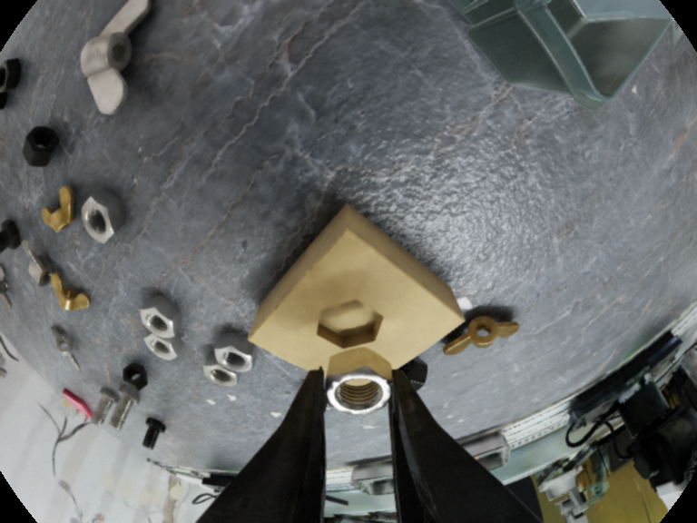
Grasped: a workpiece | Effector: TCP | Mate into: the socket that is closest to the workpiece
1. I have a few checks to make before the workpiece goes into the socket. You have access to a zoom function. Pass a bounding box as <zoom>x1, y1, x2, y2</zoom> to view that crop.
<zoom>270, 280, 450, 460</zoom>
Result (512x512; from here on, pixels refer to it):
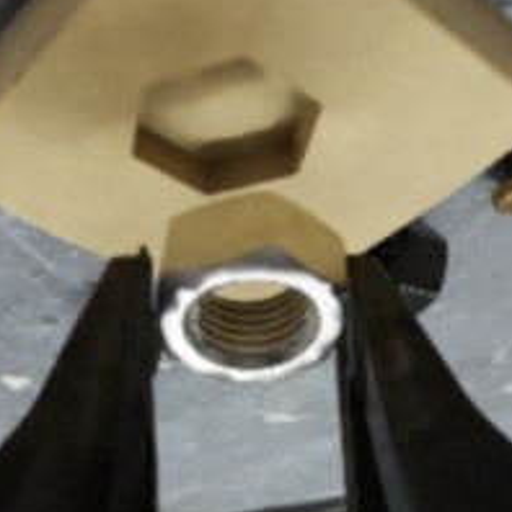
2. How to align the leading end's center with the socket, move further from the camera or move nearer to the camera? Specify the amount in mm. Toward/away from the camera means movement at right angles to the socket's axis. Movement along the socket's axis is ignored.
Nearer, 5.7 mm
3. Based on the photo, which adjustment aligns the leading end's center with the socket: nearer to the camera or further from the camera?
Nearer
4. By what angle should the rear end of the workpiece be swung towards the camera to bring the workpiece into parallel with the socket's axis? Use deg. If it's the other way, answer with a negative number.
-12
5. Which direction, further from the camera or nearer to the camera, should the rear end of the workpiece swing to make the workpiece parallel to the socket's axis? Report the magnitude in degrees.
Further, 12°
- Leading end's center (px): (248, 259)
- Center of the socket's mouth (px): (224, 132)
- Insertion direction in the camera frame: [-0.01, -0.53, 0.85]
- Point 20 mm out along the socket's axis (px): (225, 238)
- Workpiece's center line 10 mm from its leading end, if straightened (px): (250, 320)
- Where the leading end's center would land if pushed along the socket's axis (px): (244, 157)
